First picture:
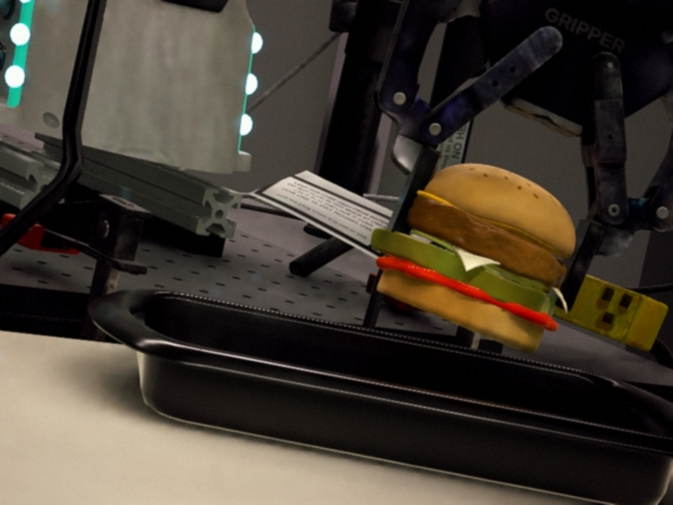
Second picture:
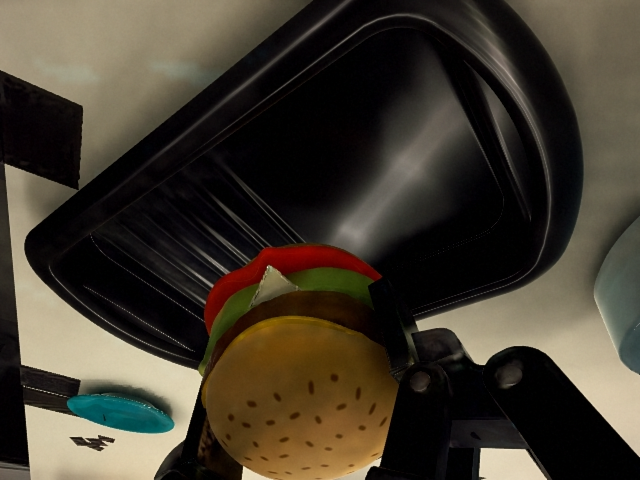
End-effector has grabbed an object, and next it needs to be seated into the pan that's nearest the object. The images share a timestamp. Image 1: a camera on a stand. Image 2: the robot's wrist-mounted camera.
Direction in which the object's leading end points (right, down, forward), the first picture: [-0.39, 0.92, -0.01]
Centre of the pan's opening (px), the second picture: (274, 269)
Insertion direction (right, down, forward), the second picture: [0.06, -0.68, 0.73]
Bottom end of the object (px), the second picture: (307, 307)
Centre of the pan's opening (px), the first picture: (406, 361)
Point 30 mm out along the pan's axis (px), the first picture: (422, 289)
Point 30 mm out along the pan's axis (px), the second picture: (263, 322)
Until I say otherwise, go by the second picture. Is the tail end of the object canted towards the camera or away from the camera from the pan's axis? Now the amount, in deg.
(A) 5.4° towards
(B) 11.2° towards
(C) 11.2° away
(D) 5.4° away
B
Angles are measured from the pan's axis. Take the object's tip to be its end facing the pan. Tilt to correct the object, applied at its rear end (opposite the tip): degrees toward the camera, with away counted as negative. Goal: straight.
-11.2°
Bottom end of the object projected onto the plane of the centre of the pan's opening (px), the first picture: (442, 372)
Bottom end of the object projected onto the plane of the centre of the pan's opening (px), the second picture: (311, 272)
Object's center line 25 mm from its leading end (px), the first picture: (478, 265)
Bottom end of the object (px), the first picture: (453, 323)
